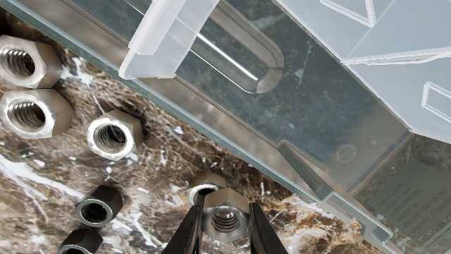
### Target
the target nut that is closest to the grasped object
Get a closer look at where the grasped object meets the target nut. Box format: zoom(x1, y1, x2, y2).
zoom(180, 130, 300, 250)
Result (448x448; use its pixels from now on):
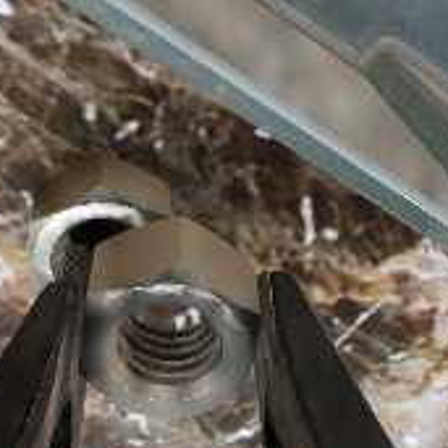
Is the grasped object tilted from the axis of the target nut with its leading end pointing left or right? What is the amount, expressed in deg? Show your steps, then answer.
Leading end at x=169, y=285
10 mm back along its center line: x=168, y=338
If it were straight, that would be at x=175, y=338
The difference has a component of 7.0 px left
At about 7.22 px/mm, that's 7.0 / 7.22 = 1.0 mm
Its tail end leans asin(1.0 / 10) = 6° that way, so its leading end points right
=> Right, 6°
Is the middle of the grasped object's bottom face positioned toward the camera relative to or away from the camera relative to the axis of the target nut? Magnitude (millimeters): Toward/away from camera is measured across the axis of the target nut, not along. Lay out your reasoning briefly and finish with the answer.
Leading end at x=169, y=285, target nut at x=101, y=261
Gap along the axis ≈ 8.1 mm
Pushed straight on, it lands at x=165, y=249
Its miss has a component of 7.1 px toward the camera
Scale that way ≈ 5.12 px/mm
Offset = 7.1 / 5.12 = 1.4 mm
=> Toward, 1.4 mm
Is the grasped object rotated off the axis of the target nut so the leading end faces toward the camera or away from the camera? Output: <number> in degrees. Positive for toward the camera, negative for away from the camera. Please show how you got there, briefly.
Leading end at x=169, y=285
10 mm back along its center line: x=168, y=338
If it were straight, that would be at x=175, y=338
The difference has a component of 0.5 px away from the camera
At about 5.83 px/mm, that's 0.5 / 5.83 = 0.1 mm
Its tail end leans asin(0.1 / 10) = 1° that way, so its leading end points toward the camera
=> 1
